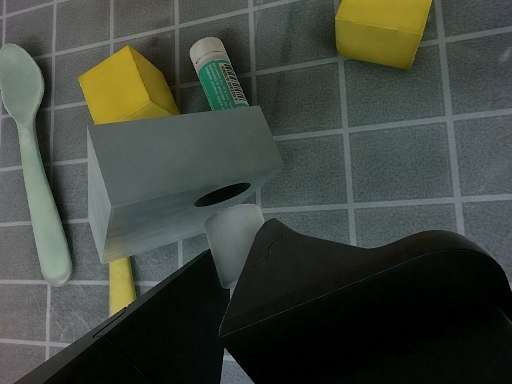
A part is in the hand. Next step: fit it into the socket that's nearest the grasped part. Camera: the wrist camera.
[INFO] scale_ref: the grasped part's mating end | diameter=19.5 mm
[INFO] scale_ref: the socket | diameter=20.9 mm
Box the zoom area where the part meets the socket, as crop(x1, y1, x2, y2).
crop(160, 140, 310, 290)
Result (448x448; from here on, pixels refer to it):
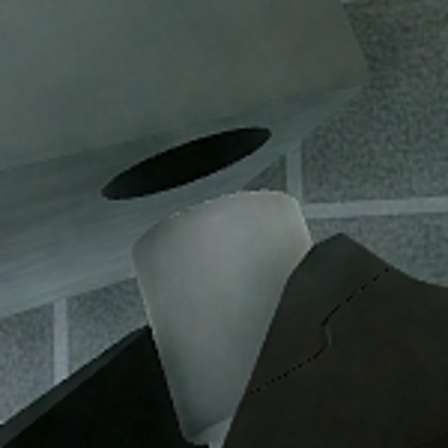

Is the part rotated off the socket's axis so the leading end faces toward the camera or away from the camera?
away

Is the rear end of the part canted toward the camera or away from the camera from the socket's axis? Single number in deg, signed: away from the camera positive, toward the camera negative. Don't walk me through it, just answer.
-10.5

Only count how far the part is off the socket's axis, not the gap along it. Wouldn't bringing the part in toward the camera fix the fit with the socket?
No
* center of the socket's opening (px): (187, 164)
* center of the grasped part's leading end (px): (214, 229)
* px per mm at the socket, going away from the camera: 1.8
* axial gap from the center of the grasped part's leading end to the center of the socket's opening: 9.0 mm
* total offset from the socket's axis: 4.5 mm
